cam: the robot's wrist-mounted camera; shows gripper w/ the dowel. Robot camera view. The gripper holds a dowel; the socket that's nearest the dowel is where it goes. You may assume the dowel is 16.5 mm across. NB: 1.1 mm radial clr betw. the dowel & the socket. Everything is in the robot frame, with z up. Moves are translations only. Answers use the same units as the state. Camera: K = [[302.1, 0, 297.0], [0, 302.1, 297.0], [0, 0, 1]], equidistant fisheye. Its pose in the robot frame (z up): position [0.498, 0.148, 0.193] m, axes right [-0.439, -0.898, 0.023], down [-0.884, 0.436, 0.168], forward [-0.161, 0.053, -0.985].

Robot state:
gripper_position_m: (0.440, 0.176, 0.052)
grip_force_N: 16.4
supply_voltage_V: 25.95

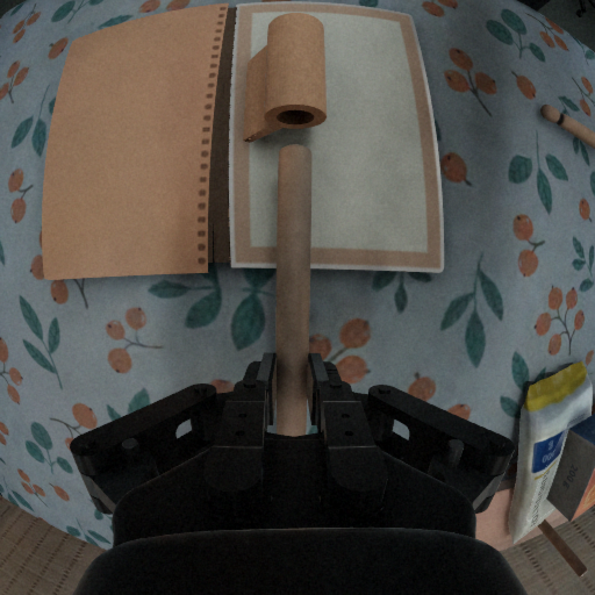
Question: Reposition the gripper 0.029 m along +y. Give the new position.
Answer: (0.440, 0.205, 0.052)
